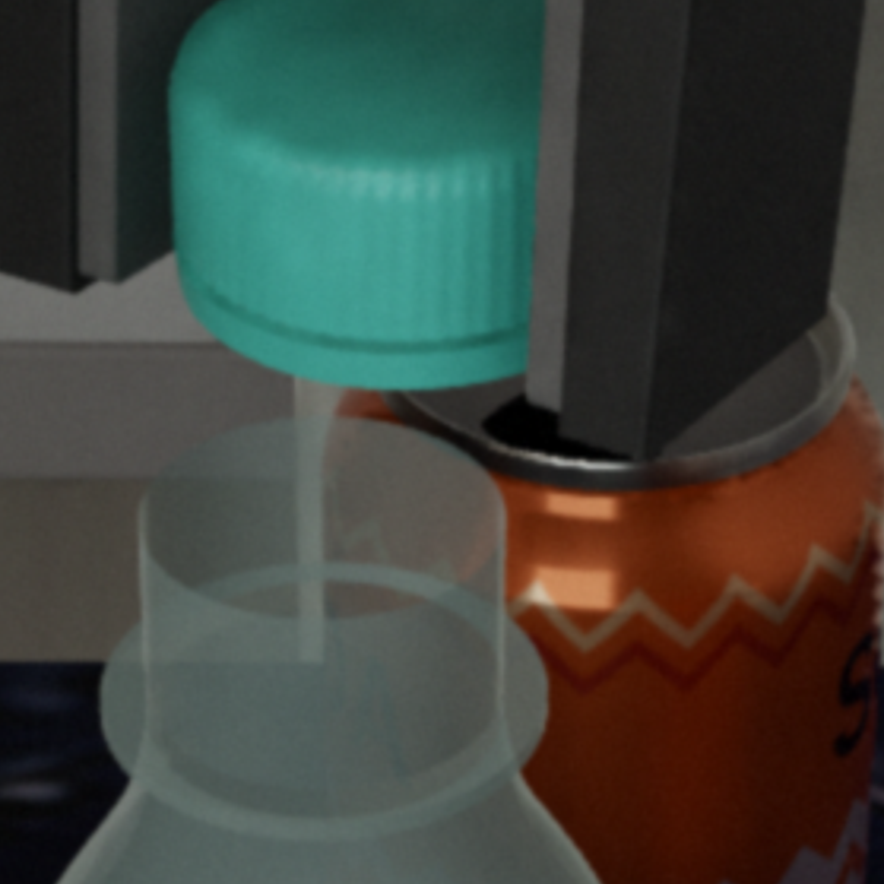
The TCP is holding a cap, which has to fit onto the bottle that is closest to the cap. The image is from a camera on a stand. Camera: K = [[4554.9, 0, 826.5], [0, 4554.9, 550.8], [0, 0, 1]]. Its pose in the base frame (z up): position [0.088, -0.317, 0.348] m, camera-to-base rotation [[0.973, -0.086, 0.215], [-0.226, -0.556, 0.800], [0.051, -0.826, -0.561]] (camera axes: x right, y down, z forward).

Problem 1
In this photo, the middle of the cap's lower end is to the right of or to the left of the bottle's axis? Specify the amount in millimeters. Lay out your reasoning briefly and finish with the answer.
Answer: Lower end at (415, 258), bottle at (324, 682)
Gap along the axis ≈ 28.2 mm
Pushed straight on, it lands at (415, 586)
Its miss has a component of 90.7 px to the right
Scale that way ≈ 13.75 px/mm
Offset = 90.7 / 13.75 = 6.6 mm
Answer: 6.6 mm right
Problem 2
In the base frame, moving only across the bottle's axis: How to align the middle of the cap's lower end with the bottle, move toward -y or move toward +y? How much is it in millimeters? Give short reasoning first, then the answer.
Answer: Move to the right ≈ -6.6 mm, along [0.99, -0.14, 0.00]
Move further from the camera ≈ -12.0 mm, along [0.14, 0.99, 0.00]
y: -6.6 × -0.14 + -12.0 × 0.99 = -11.0 mm
Answer: 11.0 mm -y
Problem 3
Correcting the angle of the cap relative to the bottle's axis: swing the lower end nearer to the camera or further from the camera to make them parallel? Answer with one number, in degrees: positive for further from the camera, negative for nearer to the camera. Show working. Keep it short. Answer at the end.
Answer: Lower end at (415, 258)
10 mm back along its center line: (409, 136)
If it were straight, that would be at (414, 134)
The difference has a component of 2.1 px nearer to the camera
At about 7.02 px/mm, that's 2.1 / 7.02 = 0.3 mm
Its upper end leans asin(0.3 / 10) = 2° that way, so its lower end points further from the camera
Answer: -2
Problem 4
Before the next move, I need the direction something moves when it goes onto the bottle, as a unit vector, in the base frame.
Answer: [0.00, 0.00, -1.00]
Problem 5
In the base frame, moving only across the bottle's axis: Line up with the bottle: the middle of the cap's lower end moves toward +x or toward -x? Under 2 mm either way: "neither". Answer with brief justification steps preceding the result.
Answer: Move to the right ≈ -6.6 mm, along [0.99, -0.14, 0.00]
Move further from the camera ≈ -12.0 mm, along [0.14, 0.99, 0.00]
x: -6.6 × 0.99 + -12.0 × 0.14 = -8.2 mm
Answer: -x
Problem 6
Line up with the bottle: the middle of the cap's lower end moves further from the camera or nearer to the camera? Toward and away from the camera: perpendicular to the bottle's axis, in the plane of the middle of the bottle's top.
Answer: Nearer
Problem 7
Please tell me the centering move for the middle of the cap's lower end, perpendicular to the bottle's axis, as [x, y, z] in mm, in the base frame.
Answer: [-8.2, -10.9, 0.0]
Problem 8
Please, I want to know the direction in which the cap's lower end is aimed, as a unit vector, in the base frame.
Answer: [0.04, 0.02, -1.00]
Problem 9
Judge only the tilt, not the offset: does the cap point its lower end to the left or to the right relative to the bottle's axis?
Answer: Right
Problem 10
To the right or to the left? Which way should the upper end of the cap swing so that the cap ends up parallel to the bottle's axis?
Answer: Right
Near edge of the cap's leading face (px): (418, 390)
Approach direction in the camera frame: [-0.05, 0.83, 0.56]
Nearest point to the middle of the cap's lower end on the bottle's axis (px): (320, 347)
